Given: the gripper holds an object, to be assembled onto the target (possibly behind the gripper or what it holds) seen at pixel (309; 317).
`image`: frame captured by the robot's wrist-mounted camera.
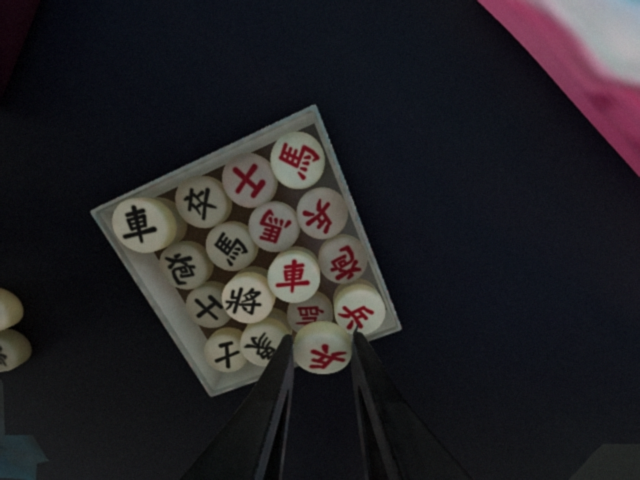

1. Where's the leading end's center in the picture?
x=322, y=339
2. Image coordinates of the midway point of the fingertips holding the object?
x=322, y=342
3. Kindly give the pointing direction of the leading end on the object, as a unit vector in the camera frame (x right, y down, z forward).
[0.02, -0.42, 0.91]
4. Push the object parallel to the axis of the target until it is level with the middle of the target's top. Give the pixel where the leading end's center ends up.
x=322, y=318
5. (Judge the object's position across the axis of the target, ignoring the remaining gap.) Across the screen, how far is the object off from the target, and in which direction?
7 mm to the right
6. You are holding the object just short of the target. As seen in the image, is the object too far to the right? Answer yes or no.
Yes
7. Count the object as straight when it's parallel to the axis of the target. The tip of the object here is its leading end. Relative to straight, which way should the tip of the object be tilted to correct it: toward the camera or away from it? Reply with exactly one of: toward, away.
away
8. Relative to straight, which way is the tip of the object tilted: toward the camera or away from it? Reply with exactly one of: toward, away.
toward
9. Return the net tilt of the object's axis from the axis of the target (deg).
12
